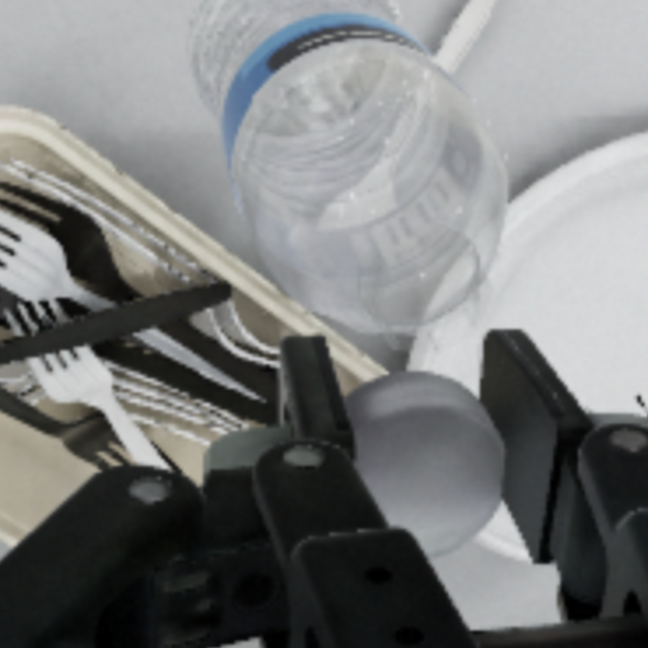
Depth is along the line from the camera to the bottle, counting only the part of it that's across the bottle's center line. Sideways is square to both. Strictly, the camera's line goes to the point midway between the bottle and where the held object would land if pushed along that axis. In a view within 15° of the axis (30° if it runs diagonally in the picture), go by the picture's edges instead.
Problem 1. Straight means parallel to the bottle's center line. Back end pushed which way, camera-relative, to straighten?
Away from the camera.
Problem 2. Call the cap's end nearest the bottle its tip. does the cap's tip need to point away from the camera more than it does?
no
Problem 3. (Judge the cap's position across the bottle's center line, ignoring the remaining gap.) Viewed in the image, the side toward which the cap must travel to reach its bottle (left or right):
Right
